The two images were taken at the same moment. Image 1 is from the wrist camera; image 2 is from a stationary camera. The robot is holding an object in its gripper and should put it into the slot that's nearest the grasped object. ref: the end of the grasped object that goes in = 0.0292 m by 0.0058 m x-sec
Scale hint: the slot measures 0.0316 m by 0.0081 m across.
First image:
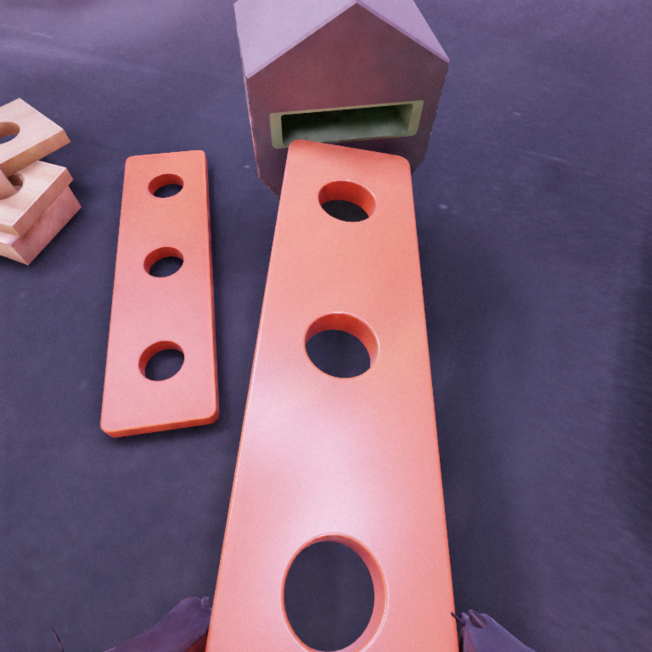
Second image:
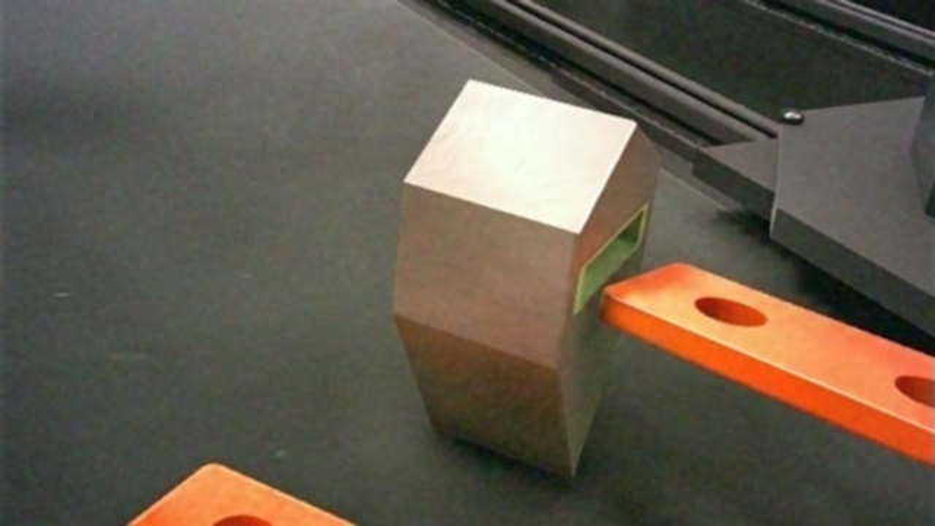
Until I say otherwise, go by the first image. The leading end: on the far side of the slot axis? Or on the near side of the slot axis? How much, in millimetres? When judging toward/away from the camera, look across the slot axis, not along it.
Far side, 4.2 mm
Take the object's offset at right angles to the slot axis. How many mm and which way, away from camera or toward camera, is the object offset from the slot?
4.2 mm away from the camera.
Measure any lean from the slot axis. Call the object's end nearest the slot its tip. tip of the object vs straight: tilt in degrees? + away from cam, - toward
+6.4°
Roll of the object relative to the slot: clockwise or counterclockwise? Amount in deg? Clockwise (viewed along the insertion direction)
Clockwise, 7.0°
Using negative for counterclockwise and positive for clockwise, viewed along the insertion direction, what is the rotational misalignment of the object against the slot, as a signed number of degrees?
+7.0°
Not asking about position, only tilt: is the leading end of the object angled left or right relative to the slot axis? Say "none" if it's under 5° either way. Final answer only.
Right
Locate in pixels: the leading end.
(348,156)
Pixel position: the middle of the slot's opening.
(347,125)
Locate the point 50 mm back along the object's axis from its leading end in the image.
(342,330)
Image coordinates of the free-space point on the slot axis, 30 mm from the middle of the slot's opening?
(377,214)
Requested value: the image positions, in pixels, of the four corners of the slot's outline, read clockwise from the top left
(280,115), (413,103), (407,134), (282,145)
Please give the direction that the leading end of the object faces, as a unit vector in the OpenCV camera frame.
[0.05, -0.84, 0.54]
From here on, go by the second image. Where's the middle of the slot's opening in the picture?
(613,256)
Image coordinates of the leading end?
(636,288)
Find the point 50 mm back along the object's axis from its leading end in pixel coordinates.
(903,397)
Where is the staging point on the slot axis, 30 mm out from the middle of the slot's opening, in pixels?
(774,304)
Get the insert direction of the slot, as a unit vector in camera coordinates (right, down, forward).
[-0.89, -0.28, 0.36]
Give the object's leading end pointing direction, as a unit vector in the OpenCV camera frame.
[-0.76, -0.33, 0.56]
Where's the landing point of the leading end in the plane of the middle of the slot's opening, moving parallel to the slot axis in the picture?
(607,279)
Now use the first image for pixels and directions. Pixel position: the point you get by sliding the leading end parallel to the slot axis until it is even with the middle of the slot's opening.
(343,142)
